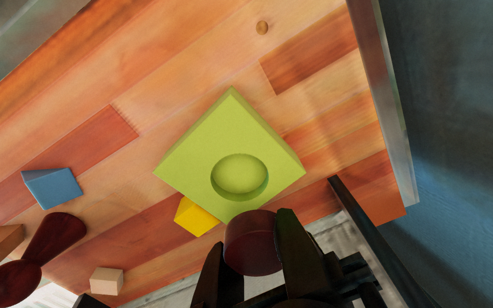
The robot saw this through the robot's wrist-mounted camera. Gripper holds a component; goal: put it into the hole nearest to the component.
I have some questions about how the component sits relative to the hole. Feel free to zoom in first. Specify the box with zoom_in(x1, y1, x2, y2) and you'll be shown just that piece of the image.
zoom_in(150, 128, 330, 308)
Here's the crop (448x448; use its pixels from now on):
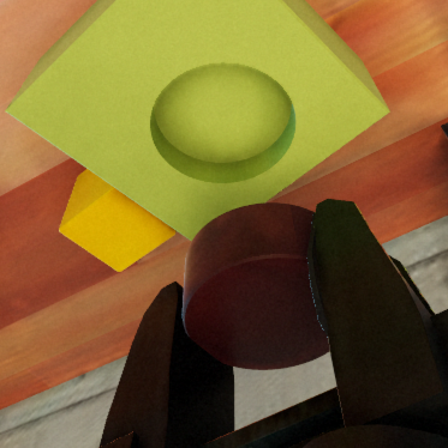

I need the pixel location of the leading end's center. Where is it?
[265, 260]

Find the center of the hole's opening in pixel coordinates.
[223, 127]

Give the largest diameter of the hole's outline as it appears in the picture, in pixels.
146 px

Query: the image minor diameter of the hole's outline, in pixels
120 px

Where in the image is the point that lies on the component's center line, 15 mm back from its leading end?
[271, 312]

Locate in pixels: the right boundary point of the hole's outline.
[296, 121]

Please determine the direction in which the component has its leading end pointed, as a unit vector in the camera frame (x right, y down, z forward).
[-0.05, -0.47, 0.88]

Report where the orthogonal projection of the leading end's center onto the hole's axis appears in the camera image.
[225, 200]

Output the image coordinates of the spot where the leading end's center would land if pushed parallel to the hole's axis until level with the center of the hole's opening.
[256, 181]

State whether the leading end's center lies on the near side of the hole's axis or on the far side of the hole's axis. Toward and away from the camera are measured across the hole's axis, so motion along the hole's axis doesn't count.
Far side

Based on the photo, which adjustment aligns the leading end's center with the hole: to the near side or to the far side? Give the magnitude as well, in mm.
Near side, 21 mm
